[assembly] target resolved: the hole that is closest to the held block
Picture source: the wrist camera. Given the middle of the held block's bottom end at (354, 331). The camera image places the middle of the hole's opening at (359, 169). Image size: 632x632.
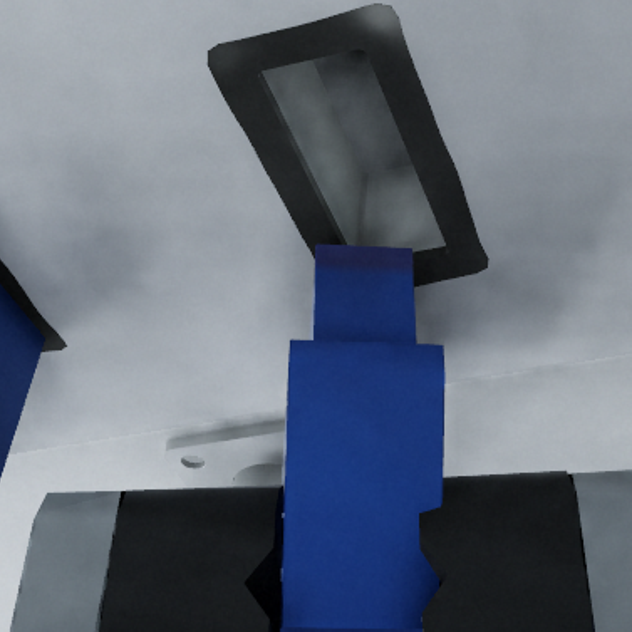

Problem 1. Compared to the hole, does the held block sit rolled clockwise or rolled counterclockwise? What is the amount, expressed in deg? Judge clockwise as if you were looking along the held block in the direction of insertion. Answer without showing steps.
24° clockwise
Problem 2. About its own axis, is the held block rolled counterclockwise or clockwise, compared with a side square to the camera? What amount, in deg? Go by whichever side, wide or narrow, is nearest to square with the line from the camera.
4° clockwise
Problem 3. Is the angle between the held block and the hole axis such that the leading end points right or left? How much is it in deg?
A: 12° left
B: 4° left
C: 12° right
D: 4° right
B
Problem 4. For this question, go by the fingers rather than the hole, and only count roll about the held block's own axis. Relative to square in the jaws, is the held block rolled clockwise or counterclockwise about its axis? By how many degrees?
8° clockwise
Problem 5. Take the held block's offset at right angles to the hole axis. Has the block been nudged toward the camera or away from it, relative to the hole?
Away from it
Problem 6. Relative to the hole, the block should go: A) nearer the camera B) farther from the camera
A
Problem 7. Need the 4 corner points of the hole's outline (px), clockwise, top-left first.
(253, 72), (365, 46), (451, 254), (354, 272)
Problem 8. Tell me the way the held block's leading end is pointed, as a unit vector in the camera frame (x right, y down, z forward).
[-0.04, -0.74, 0.67]
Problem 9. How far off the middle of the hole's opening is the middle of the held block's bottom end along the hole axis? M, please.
0.0033 m
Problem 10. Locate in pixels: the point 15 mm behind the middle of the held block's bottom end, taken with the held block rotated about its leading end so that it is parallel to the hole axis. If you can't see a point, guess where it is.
(338, 504)
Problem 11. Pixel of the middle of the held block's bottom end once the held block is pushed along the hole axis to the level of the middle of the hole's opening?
(357, 297)
